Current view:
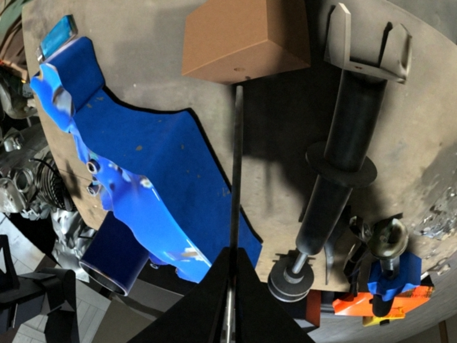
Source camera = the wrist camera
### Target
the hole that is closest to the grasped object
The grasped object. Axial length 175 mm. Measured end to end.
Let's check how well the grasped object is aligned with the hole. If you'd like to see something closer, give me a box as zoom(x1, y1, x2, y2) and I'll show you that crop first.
zoom(170, 50, 280, 160)
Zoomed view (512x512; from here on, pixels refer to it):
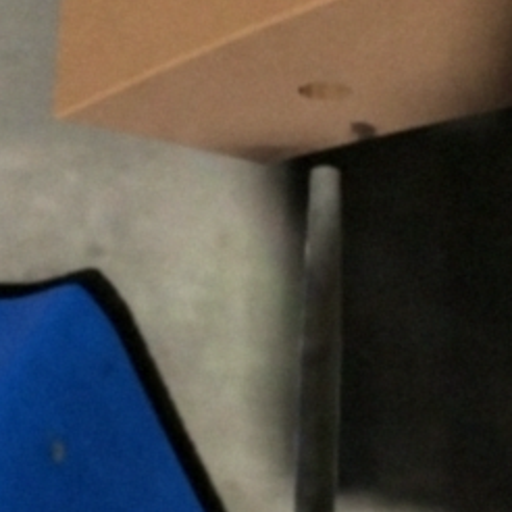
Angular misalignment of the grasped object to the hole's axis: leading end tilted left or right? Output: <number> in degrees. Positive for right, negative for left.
+1
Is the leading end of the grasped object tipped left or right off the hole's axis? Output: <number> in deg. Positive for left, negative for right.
-1
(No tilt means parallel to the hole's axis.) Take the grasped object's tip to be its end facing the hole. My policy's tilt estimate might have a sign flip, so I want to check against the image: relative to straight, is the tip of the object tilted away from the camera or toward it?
The tip is tilted away from the camera.
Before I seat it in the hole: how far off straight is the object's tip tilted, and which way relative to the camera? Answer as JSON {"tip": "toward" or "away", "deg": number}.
{"tip": "away", "deg": 6}
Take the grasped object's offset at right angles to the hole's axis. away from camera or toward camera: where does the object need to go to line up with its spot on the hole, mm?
away from camera, 3 mm
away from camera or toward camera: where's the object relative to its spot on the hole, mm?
toward camera, 3 mm
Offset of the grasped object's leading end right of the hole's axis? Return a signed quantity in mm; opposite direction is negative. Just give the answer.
0
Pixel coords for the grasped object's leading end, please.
(325, 171)
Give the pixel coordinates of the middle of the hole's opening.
(325, 91)
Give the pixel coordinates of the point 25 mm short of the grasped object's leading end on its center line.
(318, 401)
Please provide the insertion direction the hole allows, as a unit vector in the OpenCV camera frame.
[0.02, -0.99, -0.13]
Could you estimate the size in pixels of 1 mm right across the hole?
9.1
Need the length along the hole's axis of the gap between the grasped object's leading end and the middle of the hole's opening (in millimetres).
10 mm
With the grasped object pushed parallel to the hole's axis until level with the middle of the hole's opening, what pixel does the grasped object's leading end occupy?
(327, 83)
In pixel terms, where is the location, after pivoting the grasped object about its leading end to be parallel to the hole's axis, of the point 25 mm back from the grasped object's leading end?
(321, 403)
